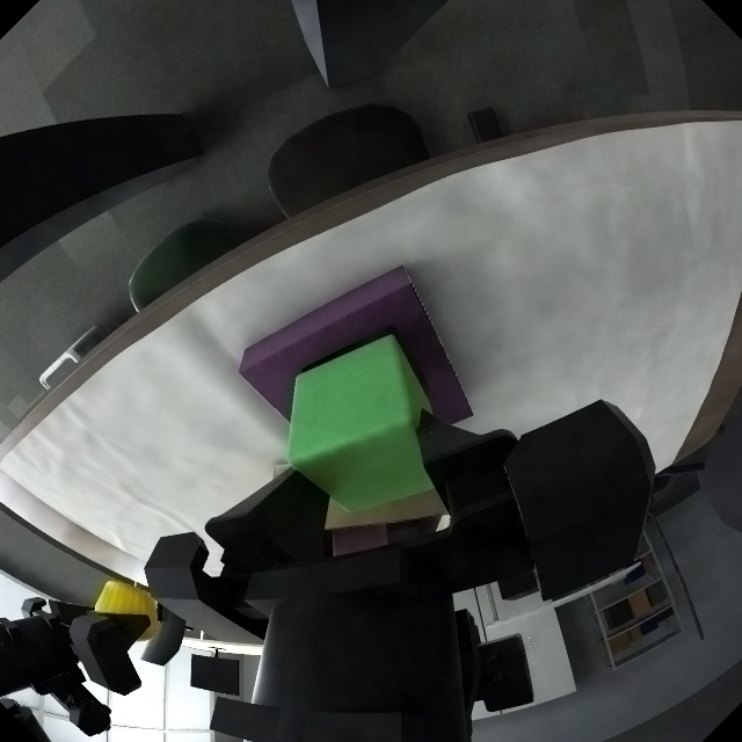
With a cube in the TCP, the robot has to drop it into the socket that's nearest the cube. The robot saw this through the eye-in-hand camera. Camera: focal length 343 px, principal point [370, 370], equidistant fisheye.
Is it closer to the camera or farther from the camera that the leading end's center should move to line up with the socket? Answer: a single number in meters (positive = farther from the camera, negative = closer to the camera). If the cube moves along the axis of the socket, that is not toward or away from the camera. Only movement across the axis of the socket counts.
0.003

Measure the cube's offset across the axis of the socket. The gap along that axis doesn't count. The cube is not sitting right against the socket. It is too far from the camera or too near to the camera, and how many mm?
Too near to the camera, by 3 mm.

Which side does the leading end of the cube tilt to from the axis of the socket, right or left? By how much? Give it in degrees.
Right, 1.1 degrees

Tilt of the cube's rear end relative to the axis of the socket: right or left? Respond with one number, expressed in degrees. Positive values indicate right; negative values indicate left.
-1.1

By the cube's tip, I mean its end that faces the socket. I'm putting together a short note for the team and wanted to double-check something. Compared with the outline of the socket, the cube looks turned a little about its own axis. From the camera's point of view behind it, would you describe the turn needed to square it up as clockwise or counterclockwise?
Counterclockwise

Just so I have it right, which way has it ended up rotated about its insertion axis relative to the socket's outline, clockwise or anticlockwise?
Clockwise

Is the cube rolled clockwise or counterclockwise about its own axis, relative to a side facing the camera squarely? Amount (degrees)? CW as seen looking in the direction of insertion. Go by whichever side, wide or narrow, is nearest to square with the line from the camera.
Counterclockwise, 22.1 degrees
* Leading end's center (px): [366, 389]
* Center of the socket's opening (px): [370, 381]
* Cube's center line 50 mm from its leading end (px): [373, 459]
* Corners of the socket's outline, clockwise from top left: [300, 369], [393, 323], [432, 391], [351, 426]
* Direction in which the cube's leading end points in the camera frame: [-0.08, -0.64, 0.76]
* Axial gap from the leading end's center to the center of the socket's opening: 0.010 m
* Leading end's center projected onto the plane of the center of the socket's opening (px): [364, 378]
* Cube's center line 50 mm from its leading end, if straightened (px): [375, 459]
